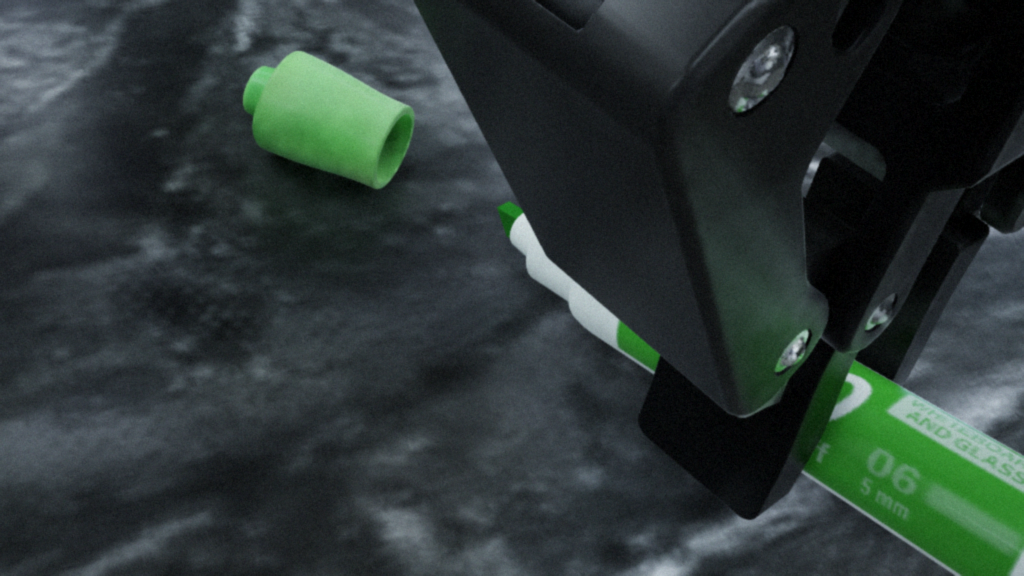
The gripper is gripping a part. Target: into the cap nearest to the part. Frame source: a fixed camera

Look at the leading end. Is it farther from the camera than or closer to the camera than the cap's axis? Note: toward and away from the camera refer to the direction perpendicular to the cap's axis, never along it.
closer

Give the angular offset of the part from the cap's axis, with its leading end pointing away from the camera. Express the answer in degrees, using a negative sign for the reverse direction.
26

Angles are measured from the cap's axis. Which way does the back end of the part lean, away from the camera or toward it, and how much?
Toward the camera, 26 degrees.

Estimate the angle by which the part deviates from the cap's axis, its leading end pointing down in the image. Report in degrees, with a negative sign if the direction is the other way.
-6

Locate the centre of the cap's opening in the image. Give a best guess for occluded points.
[394, 148]

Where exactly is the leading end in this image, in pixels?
[503, 211]

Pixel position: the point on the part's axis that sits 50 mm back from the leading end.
[737, 355]

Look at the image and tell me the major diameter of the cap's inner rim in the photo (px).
73 px

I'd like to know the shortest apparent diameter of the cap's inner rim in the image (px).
22 px

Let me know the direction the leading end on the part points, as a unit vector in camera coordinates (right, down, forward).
[-0.68, -0.45, 0.58]

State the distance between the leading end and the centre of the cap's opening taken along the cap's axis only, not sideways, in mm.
23 mm

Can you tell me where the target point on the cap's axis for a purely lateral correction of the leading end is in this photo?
[513, 199]

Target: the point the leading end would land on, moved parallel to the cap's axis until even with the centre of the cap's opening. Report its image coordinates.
[381, 158]
